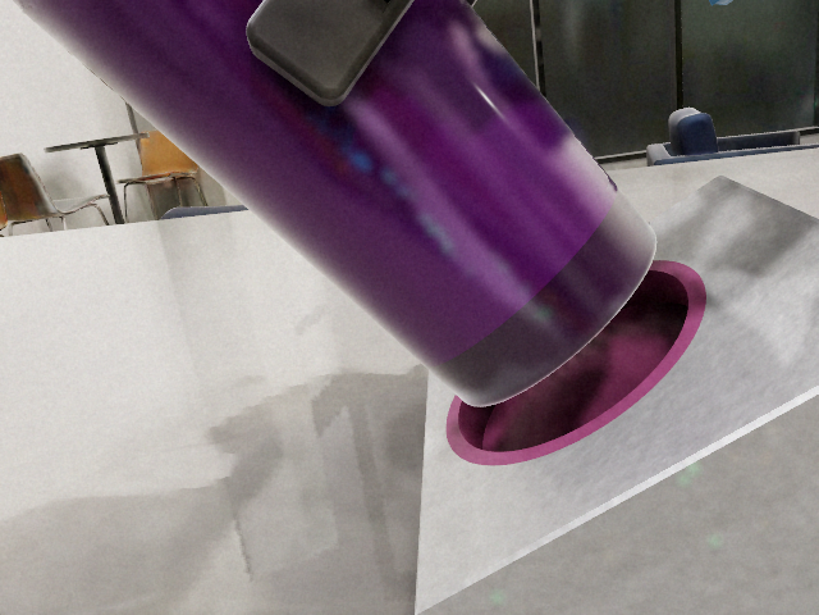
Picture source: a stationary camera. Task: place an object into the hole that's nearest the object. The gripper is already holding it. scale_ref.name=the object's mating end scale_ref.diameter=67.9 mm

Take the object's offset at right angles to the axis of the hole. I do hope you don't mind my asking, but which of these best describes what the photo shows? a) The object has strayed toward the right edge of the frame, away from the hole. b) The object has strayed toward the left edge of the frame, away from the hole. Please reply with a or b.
a
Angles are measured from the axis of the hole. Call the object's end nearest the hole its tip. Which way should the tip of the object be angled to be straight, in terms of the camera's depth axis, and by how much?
Away from the camera, 7°
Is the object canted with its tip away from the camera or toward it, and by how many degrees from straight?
Tip toward the camera, 7°
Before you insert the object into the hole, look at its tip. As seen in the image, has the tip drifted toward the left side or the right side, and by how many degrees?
The right side, 7 degrees
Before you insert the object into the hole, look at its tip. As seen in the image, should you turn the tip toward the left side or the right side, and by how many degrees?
The left side, 7 degrees
